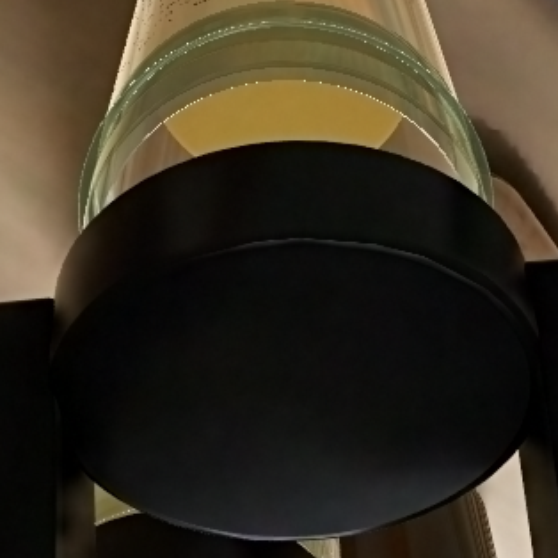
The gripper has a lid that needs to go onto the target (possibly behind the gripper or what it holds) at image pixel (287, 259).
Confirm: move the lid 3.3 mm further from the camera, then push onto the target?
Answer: No. That move goes the wrong way. Tilt the lid's back end 16 degrees nearer to the camera, pivoting on its leading end. Shift the lid 3.3 mm nearer to the camera. Then guide it straight on.
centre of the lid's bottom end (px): (293, 321)
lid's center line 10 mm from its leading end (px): (297, 393)
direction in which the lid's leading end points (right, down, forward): [-0.04, -0.75, 0.66]
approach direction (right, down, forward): [-0.02, -0.53, 0.84]
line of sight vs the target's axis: 29 degrees
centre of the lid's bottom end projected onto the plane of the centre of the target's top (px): (292, 284)
